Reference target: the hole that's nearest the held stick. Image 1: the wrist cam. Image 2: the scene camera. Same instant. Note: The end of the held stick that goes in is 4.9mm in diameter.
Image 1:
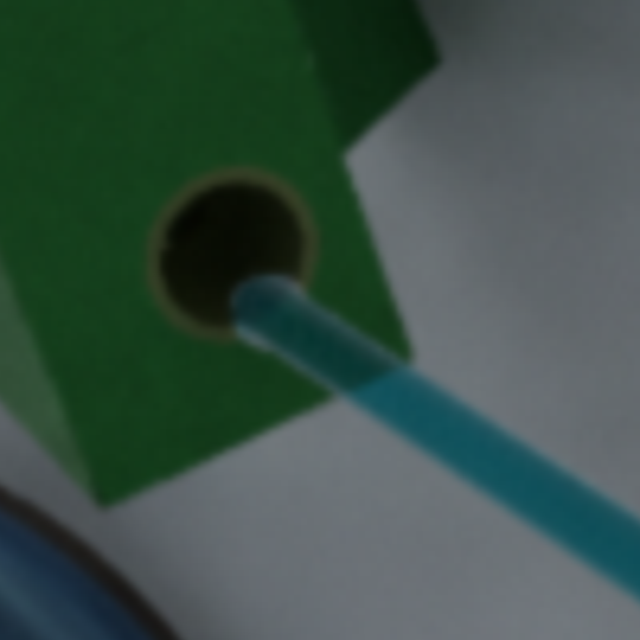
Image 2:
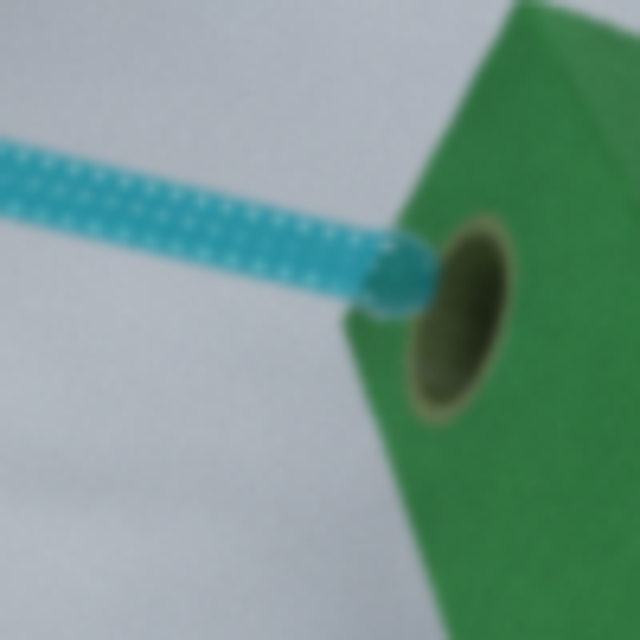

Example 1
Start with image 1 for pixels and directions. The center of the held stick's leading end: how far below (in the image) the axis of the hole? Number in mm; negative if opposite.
3
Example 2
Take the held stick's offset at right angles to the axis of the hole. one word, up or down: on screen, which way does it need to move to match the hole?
up
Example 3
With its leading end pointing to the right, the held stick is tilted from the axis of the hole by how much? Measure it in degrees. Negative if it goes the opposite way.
-3
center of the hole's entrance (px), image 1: [232, 255]
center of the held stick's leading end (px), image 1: [254, 300]
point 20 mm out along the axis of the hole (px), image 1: [348, 349]
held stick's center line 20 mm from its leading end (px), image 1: [388, 390]
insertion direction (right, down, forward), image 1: [-0.49, -0.36, 0.80]
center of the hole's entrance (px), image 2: [458, 318]
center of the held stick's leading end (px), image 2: [432, 283]
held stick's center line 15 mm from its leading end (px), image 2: [180, 222]
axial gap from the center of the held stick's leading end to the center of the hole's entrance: 1 mm
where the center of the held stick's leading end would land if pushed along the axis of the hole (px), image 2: [444, 287]
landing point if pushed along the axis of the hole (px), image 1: [250, 297]
